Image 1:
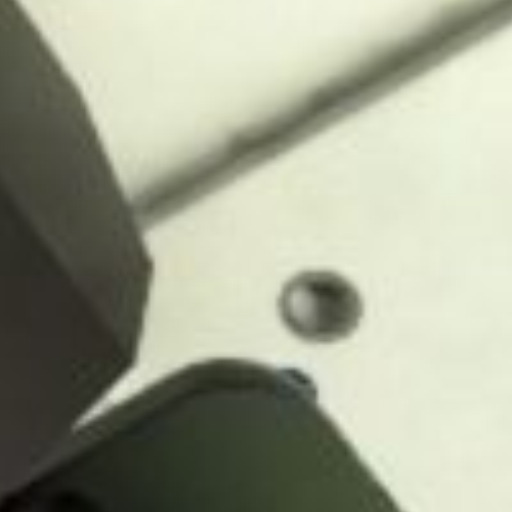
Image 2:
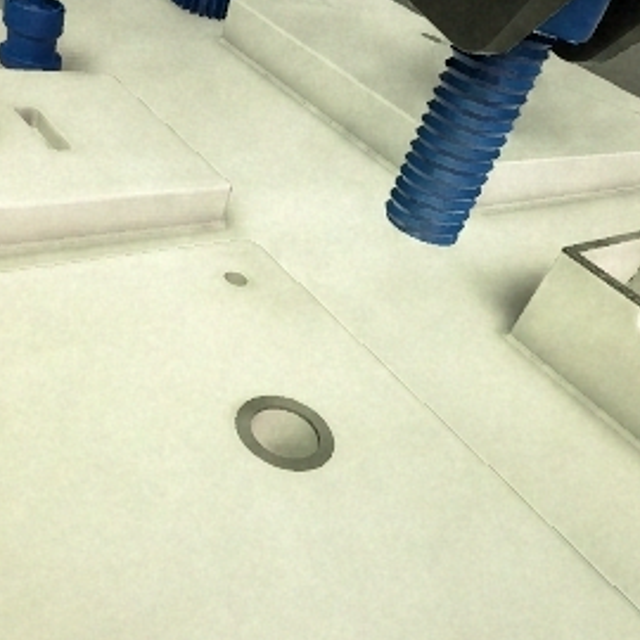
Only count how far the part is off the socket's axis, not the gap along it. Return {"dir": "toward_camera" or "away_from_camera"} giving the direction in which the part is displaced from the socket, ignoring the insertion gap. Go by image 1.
{"dir": "toward_camera"}
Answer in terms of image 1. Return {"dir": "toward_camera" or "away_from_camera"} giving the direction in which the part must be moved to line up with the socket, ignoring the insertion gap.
{"dir": "away_from_camera"}
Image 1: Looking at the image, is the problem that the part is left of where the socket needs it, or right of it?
It's left of it.
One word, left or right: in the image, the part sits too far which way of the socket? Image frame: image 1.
left
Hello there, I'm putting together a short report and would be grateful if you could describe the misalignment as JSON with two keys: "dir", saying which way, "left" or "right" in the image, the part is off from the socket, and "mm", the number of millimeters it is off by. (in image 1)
{"dir": "left", "mm": 2.0}
